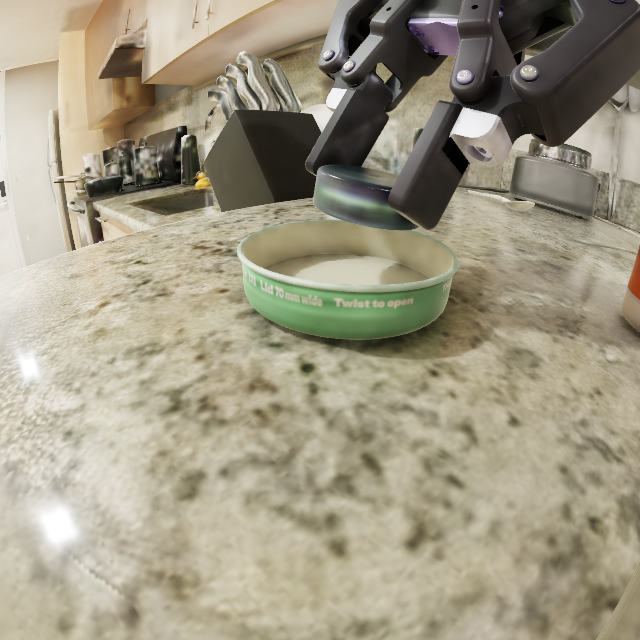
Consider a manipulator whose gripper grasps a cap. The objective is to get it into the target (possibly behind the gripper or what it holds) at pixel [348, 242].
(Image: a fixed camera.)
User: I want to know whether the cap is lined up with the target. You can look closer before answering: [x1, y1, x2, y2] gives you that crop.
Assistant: [110, 80, 490, 460]
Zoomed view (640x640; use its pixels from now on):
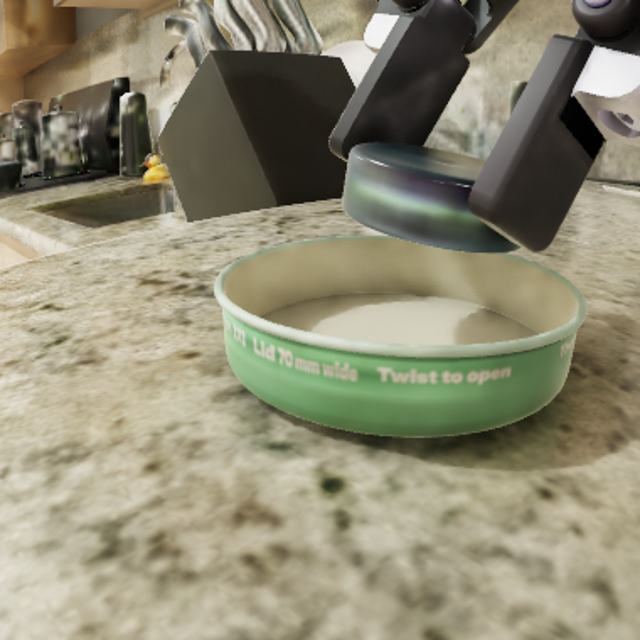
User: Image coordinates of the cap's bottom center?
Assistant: (433,220)
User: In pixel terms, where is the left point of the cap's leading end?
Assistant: (342,204)
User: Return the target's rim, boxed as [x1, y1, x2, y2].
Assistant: [222, 236, 579, 343]
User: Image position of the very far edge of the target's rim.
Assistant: (407,237)
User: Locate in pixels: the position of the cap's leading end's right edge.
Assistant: (523,240)
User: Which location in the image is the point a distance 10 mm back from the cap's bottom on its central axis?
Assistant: (442,176)
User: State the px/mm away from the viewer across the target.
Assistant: 1.4
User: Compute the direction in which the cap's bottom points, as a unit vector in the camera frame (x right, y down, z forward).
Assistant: [-0.14, 0.81, 0.56]
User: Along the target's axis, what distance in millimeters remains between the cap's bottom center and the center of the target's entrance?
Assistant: 8.6 mm
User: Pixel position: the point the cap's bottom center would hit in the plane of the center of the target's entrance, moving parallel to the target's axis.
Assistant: (431,258)
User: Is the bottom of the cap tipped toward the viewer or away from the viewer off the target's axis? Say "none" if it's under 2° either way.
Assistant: Away
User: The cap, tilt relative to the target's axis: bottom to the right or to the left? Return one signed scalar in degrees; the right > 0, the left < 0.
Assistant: -7
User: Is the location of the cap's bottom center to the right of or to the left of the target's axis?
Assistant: Right
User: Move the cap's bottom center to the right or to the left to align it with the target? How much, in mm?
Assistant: Left, 5.9 mm
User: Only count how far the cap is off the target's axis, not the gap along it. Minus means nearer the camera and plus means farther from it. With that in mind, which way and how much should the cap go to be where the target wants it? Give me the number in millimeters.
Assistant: -14.1 mm
